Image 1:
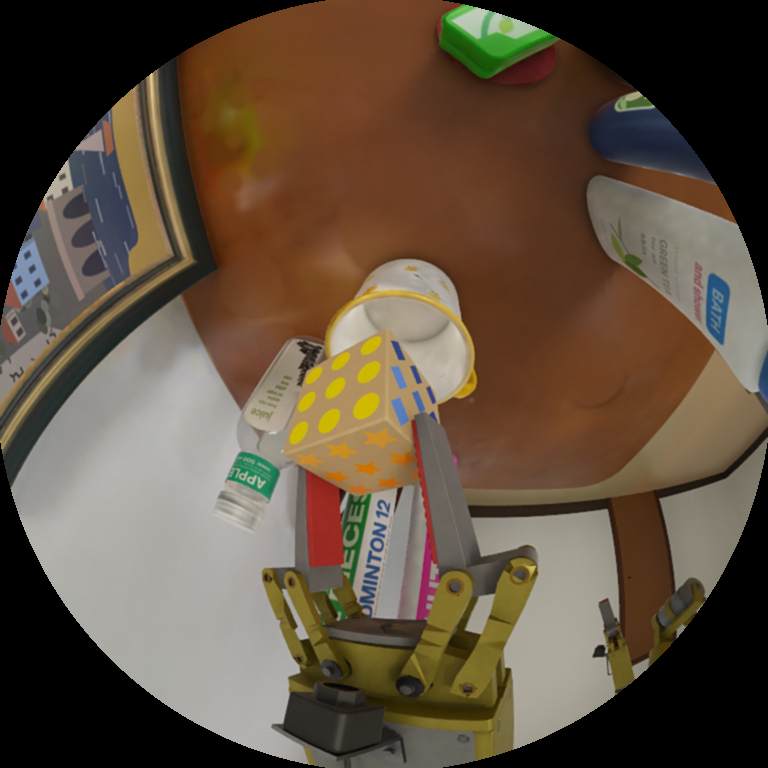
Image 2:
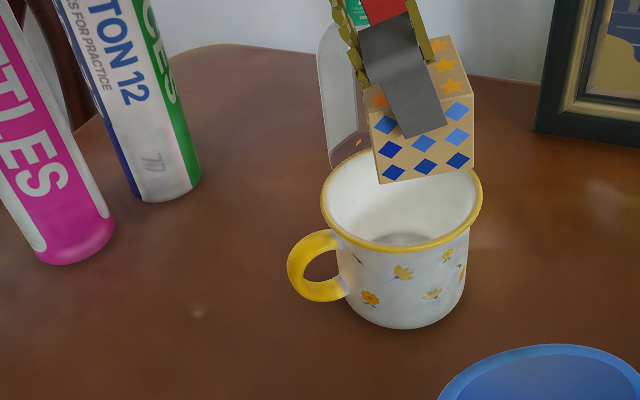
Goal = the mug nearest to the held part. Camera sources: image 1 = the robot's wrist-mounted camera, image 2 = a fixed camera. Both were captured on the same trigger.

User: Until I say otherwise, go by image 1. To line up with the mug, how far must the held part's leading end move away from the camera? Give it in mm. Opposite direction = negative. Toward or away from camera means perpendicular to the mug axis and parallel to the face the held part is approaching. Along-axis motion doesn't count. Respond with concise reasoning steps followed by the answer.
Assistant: Image 1: leading end at (372,381), mug at (397,360)
Image 2: leading end at (417,145), mug at (399,190)
Let g be the gap along the axis, d the offset away from image 1's camera, and s the offset to the right in image 1
s ≈ -12.4 mm
In image 1 it looks 14.5 mm out along the axis: 0.64 g + 0.77 d + 0.04 s = 14.5
In image 2 it looks 11.8 mm across the axis (right is positive): -0.83 d - 0.56 s = 11.8
Solving: g = 30.5 mm, d = -5.9 mm
Answer: +5.9
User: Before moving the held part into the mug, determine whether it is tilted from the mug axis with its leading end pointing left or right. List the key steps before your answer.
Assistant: Leading end at (372,381)
50 mm back along its center line: (367,457)
If it were straight, that would be at (352,455)
The difference has a component of 15.0 px right
At about 2.16 px/mm, that's 15.0 / 2.16 = 6.9 mm
Its back end leans asin(6.9 / 50) = 8° that way, so its leading end points left
Answer: left
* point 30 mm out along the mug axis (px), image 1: (391,392)
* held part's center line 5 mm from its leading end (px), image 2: (417,139)
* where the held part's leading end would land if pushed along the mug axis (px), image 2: (418,182)
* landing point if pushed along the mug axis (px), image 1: (381,350)
